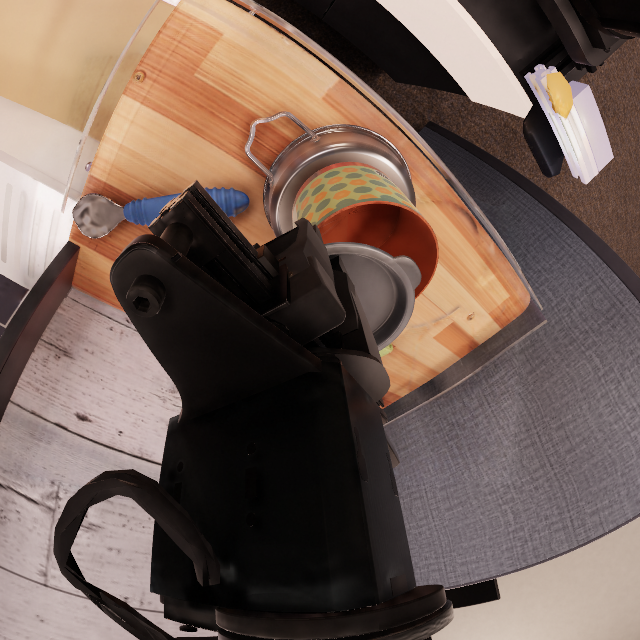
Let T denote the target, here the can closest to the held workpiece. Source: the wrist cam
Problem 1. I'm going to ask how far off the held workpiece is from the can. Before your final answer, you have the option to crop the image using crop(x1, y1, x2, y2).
crop(170, 90, 490, 410)
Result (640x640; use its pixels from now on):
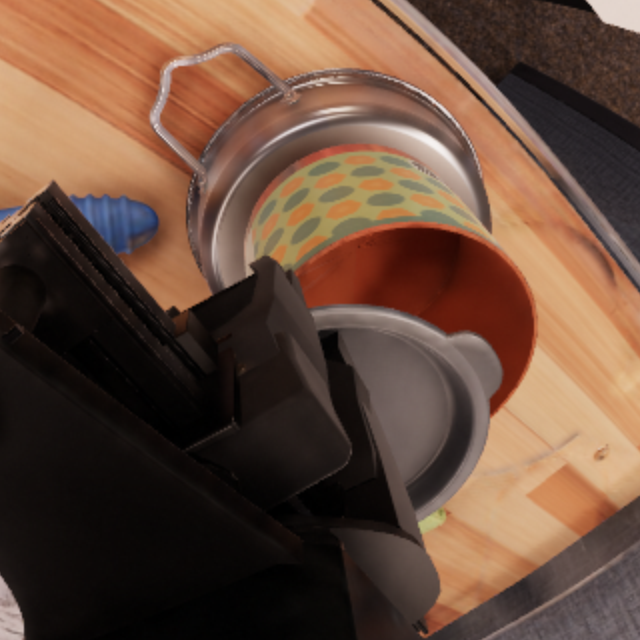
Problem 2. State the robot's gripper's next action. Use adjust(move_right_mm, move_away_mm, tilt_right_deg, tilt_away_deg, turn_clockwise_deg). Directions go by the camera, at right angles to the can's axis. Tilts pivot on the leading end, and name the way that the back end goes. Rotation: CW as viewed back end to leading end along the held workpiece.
adjust(18.7, -5.7, -1, 1, 0)
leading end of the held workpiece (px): (331, 428)
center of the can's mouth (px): (402, 356)
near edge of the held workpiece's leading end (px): (295, 325)
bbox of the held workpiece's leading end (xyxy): [203, 317, 454, 514]
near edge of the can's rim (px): (372, 231)
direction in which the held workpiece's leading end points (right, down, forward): [-0.10, -0.68, 0.72]
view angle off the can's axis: 37.9°
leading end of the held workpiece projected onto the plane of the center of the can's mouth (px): (325, 398)
